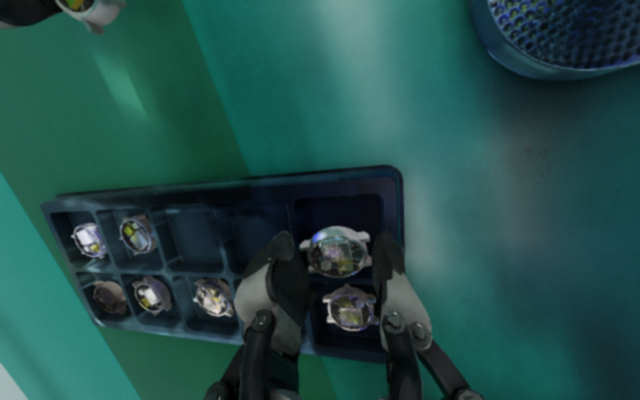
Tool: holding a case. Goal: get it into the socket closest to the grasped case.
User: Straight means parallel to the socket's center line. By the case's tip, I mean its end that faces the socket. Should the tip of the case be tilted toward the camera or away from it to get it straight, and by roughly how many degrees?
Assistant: Away from the camera, 13°
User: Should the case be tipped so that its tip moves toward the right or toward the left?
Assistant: Its tip should move toward the right.
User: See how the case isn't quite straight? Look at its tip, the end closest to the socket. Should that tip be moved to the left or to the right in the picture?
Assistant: Right
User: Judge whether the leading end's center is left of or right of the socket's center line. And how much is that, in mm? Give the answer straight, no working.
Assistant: 0 mm
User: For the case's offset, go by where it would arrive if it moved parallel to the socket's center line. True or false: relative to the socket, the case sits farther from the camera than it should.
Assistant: False
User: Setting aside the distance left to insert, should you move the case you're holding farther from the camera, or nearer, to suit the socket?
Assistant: Farther
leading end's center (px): [336, 247]
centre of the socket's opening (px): [339, 239]
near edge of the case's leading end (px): [345, 225]
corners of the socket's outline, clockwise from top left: [292, 198], [382, 193], [386, 279], [304, 276]
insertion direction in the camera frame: [0.23, -0.26, 0.94]
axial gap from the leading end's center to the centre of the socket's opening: 15 mm
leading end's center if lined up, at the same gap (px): [336, 249]
